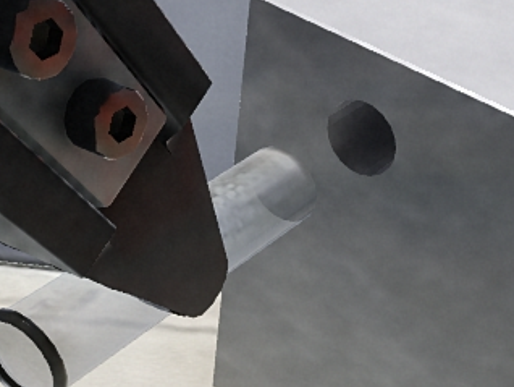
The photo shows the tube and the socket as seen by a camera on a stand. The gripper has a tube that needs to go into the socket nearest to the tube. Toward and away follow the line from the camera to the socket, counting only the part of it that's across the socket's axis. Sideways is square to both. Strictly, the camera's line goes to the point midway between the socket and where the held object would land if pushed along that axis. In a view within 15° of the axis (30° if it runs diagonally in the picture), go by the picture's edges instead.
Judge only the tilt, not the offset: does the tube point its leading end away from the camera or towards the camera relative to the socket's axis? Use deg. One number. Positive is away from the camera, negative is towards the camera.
0
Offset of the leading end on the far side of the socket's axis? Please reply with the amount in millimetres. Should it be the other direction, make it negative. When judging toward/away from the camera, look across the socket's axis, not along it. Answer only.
2.9
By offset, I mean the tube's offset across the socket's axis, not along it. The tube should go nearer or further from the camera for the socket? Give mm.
Nearer, 2.9 mm.
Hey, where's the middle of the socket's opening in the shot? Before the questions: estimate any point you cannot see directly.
(361, 138)
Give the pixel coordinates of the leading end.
(282, 184)
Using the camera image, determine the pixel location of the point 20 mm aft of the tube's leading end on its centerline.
(181, 252)
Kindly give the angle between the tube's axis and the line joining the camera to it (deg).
45
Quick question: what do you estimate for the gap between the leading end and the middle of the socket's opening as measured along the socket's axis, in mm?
15.1
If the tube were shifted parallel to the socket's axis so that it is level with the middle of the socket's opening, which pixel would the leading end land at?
(345, 142)
